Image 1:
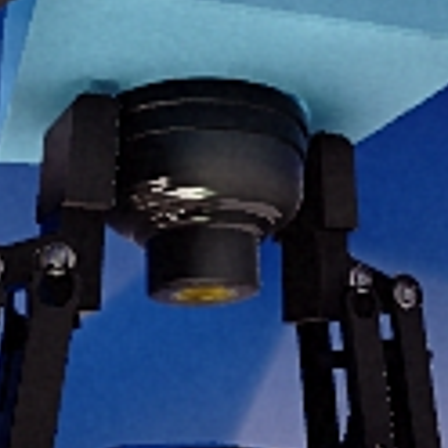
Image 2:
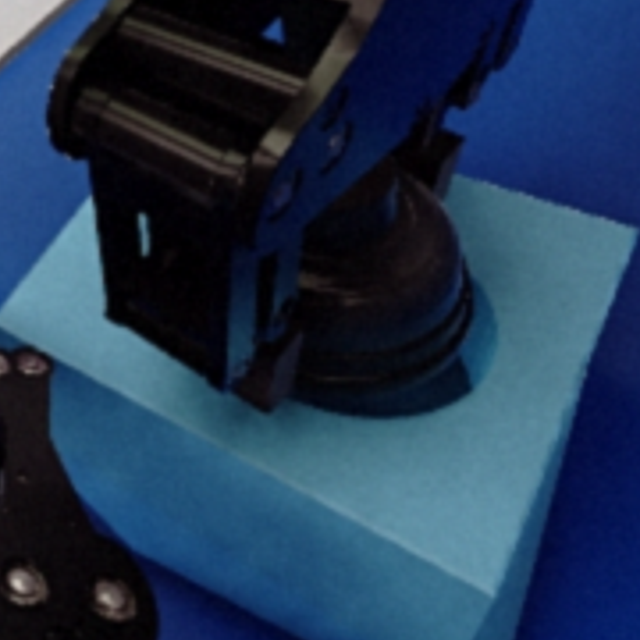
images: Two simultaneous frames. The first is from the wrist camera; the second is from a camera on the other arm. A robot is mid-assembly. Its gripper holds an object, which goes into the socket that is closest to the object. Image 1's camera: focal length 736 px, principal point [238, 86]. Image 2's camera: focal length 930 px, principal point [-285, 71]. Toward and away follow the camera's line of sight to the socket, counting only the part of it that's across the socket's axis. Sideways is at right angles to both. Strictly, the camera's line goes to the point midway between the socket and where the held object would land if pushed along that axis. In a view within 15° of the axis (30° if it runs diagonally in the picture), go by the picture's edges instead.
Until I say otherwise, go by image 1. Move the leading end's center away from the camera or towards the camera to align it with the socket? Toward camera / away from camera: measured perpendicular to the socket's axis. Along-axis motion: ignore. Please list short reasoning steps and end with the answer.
Image 1: leading end at [197, 127], socket at [197, 124]
Image 2: leading end at [315, 290], socket at [334, 300]
Let g be the gap along the axis, d the offset away from image 1's camera, and s the offset to the right in image 1
s ≈ 0.1 mm
In image 1 it looks 0.6 mm out along the axis: 0.94 g + 0.35 d = 0.6
In image 2 it looks -2.8 mm across the axis (right is positive): 0.99 d - 0.12 s = -2.8
Solving: g = 1.7 mm, d = -2.8 mm
So: Away

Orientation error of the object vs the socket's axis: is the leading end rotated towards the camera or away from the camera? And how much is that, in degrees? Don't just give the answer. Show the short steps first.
If it were straight, the object would be seen about 70° from end-on
It's seen about 65° from end-on
Its rear end leans 70 - 65 = 5° towards the camera, so its leading end points away from the camera
So: Away, 5 degrees

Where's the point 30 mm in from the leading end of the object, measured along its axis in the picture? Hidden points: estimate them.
[203, 288]

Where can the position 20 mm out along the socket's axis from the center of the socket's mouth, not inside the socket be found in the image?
[201, 227]

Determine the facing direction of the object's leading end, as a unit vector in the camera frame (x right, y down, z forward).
[-0.06, -0.88, 0.46]

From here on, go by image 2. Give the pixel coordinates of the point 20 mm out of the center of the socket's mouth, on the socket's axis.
[350, 223]

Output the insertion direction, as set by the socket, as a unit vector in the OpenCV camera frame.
[0.27, 0.75, 0.60]

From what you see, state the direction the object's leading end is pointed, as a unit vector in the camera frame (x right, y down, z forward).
[0.34, 0.76, 0.56]

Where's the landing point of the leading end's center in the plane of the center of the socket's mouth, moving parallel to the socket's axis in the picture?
[314, 296]

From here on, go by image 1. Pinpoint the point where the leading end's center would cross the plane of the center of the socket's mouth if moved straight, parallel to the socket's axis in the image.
[197, 118]
